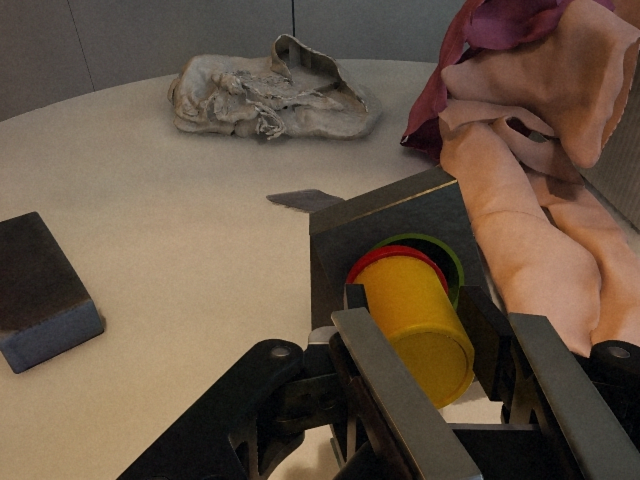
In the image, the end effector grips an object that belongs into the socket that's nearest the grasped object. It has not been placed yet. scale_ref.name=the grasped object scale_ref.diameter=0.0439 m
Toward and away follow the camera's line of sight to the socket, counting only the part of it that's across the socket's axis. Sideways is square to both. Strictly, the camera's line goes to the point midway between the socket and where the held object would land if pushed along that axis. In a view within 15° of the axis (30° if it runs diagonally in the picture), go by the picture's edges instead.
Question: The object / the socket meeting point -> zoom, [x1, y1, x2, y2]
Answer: [260, 170, 500, 410]
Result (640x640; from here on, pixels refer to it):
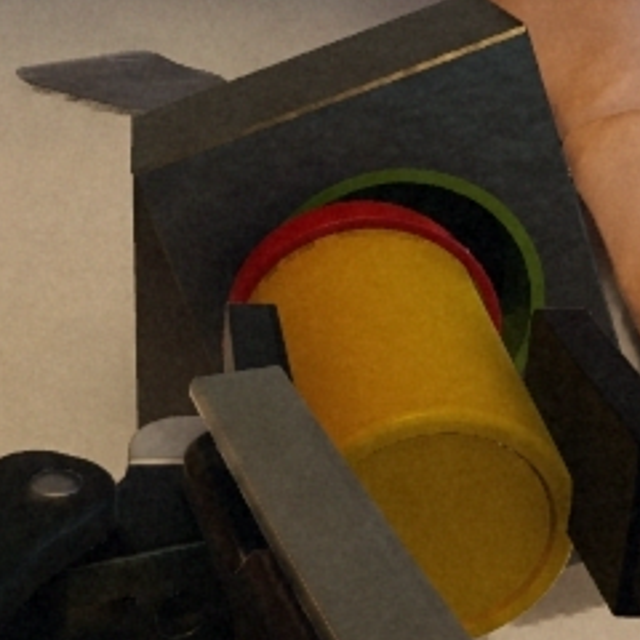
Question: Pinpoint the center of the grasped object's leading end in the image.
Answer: x=352, y=316
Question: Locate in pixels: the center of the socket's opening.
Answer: x=395, y=311
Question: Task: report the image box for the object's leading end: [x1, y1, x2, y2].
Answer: [224, 198, 479, 425]
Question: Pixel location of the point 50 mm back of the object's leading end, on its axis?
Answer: x=421, y=502
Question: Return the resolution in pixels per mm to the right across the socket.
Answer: 6.1
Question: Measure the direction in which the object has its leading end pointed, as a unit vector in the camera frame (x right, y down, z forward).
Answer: [-0.03, -0.38, 0.92]
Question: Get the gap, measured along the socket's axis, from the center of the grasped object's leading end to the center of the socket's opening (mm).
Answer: 1.9 mm
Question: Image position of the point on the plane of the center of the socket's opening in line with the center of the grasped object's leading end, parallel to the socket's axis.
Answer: x=350, y=311
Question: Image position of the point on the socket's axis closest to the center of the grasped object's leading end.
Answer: x=397, y=316
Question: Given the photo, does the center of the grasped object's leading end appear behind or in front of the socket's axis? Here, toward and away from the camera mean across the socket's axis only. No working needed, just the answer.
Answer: In front
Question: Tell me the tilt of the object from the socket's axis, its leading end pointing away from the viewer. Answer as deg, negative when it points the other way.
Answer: -4
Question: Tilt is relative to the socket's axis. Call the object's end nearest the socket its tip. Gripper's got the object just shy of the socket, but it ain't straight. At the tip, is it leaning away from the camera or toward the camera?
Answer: Toward
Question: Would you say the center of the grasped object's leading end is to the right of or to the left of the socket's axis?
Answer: Left
